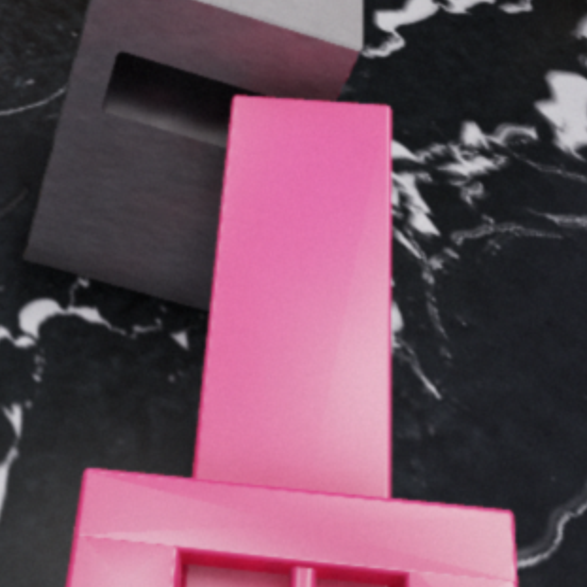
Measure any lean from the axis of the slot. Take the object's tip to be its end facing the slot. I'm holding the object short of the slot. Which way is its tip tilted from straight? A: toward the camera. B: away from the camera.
A
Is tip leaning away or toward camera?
toward
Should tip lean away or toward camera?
away
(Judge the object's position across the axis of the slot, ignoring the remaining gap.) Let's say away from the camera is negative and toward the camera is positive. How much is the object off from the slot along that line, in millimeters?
+4 mm
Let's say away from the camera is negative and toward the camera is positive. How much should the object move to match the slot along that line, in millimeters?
-4 mm
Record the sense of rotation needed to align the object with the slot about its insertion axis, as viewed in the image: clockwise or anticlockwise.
clockwise
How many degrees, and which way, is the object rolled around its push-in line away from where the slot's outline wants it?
16° counterclockwise.
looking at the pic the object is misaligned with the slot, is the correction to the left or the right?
to the left
